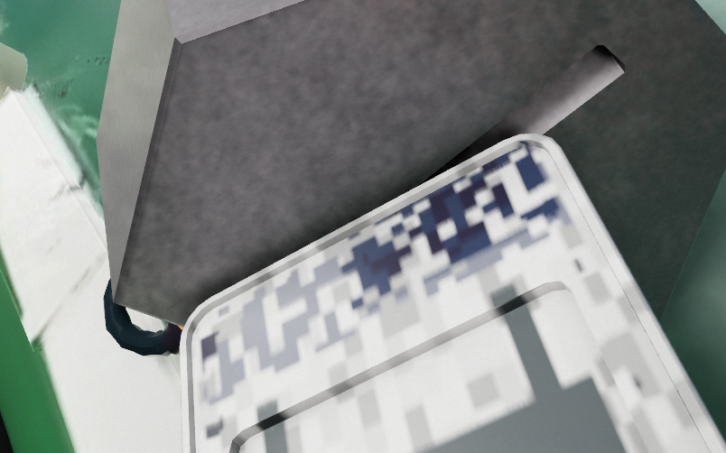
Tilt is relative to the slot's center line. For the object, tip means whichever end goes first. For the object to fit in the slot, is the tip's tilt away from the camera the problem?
Yes
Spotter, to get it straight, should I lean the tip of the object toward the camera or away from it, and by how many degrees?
Toward the camera, 9°
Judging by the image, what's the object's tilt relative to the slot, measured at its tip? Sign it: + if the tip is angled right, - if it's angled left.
3°
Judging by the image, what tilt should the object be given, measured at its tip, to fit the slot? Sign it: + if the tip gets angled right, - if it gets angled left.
-3°
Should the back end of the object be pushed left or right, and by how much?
Right, 3°
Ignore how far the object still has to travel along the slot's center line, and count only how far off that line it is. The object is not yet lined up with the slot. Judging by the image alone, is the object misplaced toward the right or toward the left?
Toward the left
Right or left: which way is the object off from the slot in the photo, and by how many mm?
Left, 16.2 mm
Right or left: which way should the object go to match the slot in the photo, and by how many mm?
Right, 16.2 mm
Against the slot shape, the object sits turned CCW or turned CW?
CW
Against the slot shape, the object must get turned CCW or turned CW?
CCW
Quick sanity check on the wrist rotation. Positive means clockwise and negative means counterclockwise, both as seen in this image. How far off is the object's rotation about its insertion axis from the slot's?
13°
